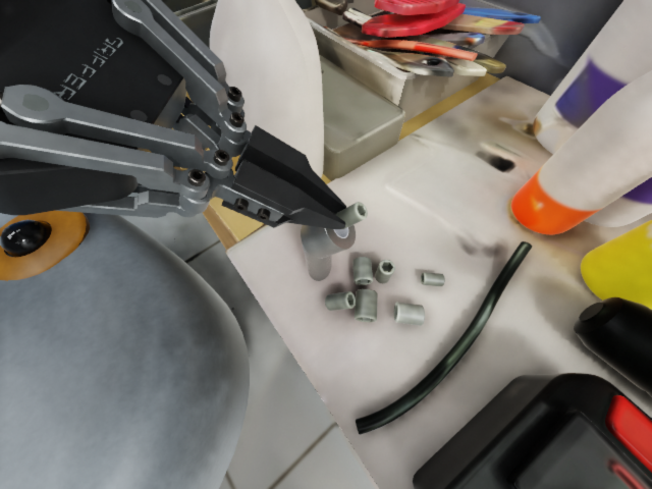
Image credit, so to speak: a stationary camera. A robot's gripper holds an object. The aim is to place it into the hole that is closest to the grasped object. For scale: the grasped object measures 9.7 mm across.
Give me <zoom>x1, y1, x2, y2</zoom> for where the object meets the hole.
<zoom>300, 150, 410, 260</zoom>
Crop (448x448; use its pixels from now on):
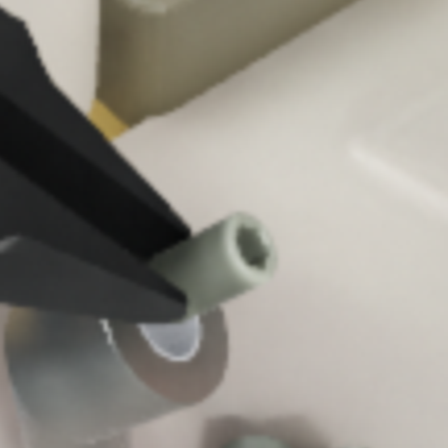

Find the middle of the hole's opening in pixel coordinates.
(168, 316)

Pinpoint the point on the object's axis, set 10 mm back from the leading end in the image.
(216, 265)

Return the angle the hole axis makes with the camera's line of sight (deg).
52

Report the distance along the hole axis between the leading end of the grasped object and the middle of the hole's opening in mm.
4.6 mm

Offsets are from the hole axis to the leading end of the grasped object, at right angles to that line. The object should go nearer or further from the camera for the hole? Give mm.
Further, 4.3 mm.

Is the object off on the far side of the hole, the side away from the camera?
No

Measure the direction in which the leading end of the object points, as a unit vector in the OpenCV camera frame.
[-0.64, 0.29, 0.71]

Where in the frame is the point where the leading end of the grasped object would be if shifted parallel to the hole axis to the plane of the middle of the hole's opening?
(141, 303)

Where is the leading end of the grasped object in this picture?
(164, 292)

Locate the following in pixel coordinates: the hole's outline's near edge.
(144, 328)

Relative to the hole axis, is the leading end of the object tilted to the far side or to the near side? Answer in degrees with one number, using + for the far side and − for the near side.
+2

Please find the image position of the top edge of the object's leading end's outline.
(148, 259)

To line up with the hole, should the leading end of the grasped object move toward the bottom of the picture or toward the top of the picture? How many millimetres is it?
3.4 mm down
